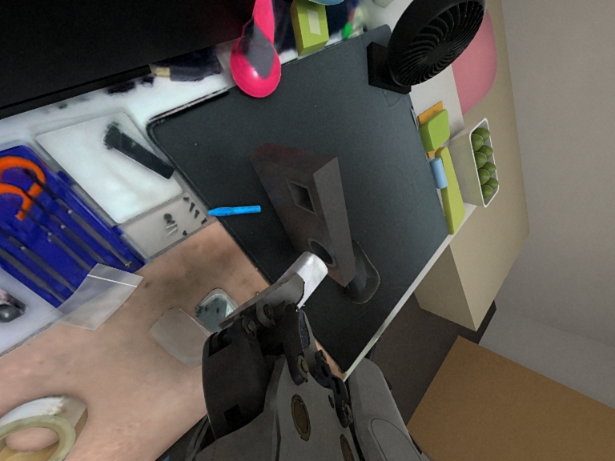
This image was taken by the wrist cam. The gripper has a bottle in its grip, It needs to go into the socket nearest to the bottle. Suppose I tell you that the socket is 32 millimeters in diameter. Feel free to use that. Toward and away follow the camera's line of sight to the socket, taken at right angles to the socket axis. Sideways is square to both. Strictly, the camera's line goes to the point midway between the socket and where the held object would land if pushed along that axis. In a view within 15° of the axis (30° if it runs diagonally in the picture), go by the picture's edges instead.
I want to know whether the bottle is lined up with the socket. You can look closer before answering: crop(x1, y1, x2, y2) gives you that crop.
crop(260, 210, 360, 310)
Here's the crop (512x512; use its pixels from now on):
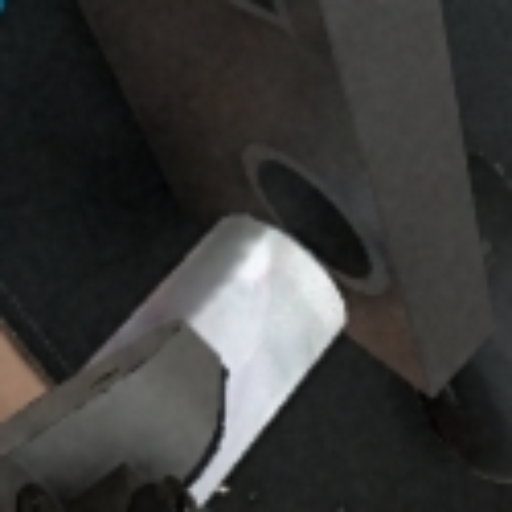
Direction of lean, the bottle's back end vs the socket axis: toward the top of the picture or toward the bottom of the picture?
Down
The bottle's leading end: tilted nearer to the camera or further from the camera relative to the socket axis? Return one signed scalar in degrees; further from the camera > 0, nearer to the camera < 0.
8
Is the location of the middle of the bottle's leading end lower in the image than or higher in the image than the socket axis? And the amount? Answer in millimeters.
Lower, 2.8 mm
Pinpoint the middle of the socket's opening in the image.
[312, 220]
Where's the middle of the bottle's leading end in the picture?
[286, 264]
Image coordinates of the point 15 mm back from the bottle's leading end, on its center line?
[237, 320]
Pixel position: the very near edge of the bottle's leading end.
[308, 242]
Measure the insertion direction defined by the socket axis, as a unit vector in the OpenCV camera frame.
[0.71, -0.62, 0.34]
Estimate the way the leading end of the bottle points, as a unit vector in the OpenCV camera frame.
[0.63, -0.62, 0.47]
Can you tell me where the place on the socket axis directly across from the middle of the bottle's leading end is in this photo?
[272, 258]
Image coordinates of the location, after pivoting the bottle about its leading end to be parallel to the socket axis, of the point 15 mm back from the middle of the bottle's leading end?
[231, 318]
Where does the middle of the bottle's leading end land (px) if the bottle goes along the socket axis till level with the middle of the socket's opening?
[326, 225]
